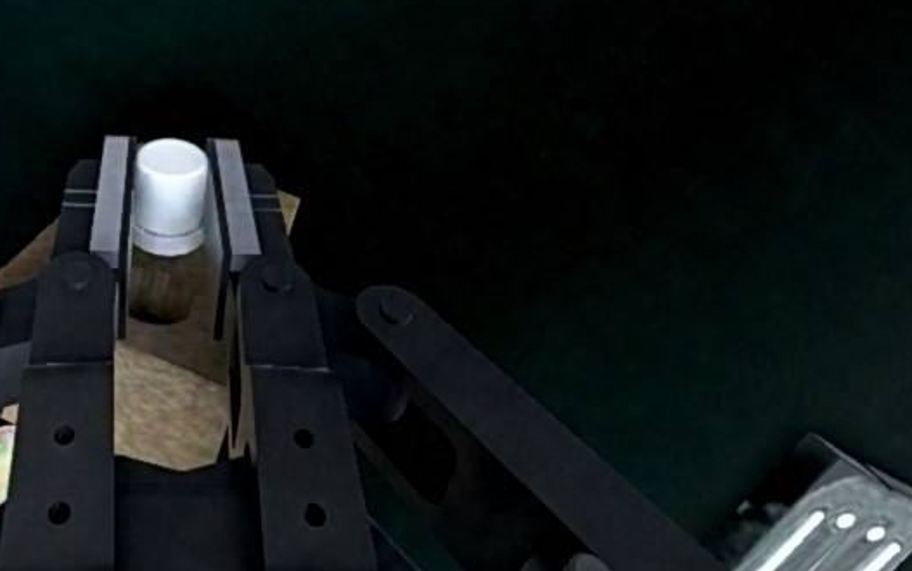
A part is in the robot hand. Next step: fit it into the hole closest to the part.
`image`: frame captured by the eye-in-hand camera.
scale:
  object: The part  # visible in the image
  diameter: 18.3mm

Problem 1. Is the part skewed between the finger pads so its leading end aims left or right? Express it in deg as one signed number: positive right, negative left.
-1
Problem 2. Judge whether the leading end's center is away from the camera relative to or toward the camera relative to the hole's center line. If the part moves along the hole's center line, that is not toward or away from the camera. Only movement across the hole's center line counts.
away
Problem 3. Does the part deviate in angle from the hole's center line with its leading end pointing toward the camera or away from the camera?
away
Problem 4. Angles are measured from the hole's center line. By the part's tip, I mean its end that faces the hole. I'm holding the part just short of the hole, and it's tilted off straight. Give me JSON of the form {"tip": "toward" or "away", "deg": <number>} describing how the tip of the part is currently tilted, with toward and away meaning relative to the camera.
{"tip": "away", "deg": 11}
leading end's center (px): (166, 228)
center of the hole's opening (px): (149, 294)
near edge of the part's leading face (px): (159, 256)
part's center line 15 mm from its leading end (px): (170, 172)
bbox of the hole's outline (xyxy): [104, 267, 194, 324]
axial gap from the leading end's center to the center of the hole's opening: 12 mm
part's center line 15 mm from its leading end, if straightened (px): (182, 167)
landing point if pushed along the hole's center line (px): (153, 274)
